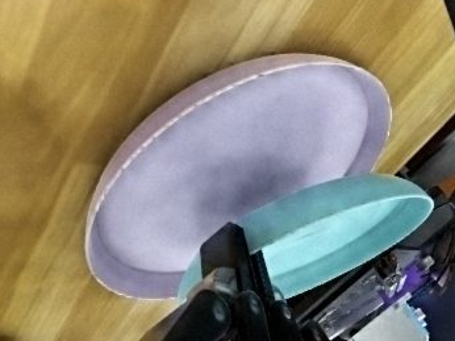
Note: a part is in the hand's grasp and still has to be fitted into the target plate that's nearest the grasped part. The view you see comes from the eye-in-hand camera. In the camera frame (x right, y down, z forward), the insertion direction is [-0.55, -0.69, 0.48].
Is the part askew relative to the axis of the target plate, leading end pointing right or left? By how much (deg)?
12 degrees right
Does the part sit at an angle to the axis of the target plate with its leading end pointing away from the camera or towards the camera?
towards
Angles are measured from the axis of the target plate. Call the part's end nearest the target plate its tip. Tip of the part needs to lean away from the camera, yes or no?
Yes
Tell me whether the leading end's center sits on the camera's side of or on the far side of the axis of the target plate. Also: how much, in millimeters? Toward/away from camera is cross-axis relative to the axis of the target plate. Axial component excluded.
Unclear from this view: probably between 6.0 mm to the camera's side and 4.0 mm to the far side. A closer look or another angle would help.
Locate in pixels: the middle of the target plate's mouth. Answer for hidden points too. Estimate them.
[272, 204]
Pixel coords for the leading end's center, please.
[303, 237]
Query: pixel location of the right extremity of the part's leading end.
[402, 192]
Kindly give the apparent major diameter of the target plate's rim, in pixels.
339
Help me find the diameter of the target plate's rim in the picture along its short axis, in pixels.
171
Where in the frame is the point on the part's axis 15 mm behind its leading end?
[311, 255]
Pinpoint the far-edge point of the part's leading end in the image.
[316, 257]
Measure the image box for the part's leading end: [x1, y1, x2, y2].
[188, 171, 403, 285]
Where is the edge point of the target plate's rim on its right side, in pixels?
[390, 123]
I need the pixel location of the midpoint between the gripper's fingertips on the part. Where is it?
[230, 239]
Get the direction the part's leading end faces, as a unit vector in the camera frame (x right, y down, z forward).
[-0.38, -0.80, 0.46]
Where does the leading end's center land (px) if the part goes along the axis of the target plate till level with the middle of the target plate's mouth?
[279, 201]
